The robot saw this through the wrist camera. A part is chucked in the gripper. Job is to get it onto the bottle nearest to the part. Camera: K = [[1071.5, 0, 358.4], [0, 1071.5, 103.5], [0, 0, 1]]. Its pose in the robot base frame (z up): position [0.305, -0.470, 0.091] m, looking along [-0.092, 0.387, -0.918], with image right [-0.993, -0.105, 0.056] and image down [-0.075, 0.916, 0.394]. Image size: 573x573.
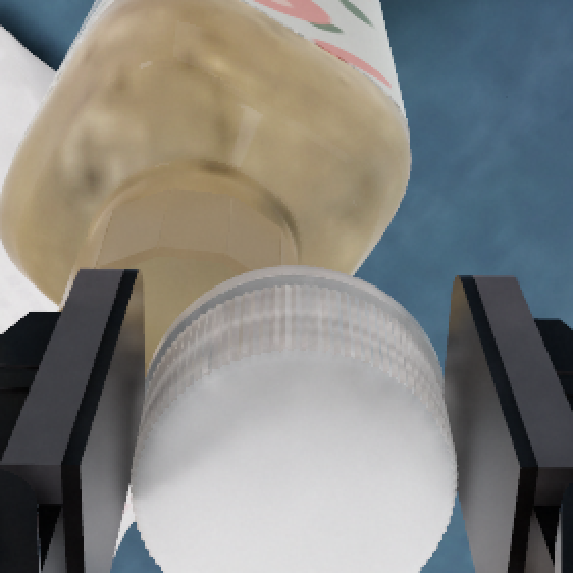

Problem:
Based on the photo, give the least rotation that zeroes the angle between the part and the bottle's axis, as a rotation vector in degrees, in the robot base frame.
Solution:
[-8, 0, 0]
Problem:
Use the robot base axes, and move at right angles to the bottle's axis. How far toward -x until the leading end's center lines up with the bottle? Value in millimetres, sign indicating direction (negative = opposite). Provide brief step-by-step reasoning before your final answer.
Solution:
Move to the right ≈ -15.2 mm, along [-1.00, 0.00, 0.00]
Move away from the viewer ≈ -2.4 mm, along [0.00, 1.00, 0.00]
x: -15.2 × -1.0 + -2.4 × 0.0 = 15.2 mm
Answer: -15.2
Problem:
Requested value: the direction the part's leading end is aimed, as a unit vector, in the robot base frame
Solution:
[0.00, 0.13, -0.99]
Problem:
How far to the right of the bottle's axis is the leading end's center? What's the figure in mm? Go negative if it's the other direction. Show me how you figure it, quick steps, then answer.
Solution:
Leading end at [294, 403], bottle at [178, 354]
Gap along the axis ≈ 5.4 mm
Pushed straight on, it lands at [294, 376]
Its miss has a component of 117.3 px to the right
Scale that way ≈ 7.73 px/mm
Offset = 117.3 / 7.73 = 15.2 mm
Answer: +15.2
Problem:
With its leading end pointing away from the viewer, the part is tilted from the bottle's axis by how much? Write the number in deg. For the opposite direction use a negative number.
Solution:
+8
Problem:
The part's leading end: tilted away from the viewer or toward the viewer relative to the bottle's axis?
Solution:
Away
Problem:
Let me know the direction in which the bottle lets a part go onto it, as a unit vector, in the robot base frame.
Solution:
[0.00, 0.00, -1.00]
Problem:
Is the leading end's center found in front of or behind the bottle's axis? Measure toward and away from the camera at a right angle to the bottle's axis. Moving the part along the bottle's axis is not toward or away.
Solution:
Behind
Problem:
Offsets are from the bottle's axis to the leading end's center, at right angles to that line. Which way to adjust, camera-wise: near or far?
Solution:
Near.
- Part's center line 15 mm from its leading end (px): [295, 474]
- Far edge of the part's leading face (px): [282, 531]
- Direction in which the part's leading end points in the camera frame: [-0.06, -0.27, 0.96]
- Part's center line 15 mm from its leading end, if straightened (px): [294, 488]
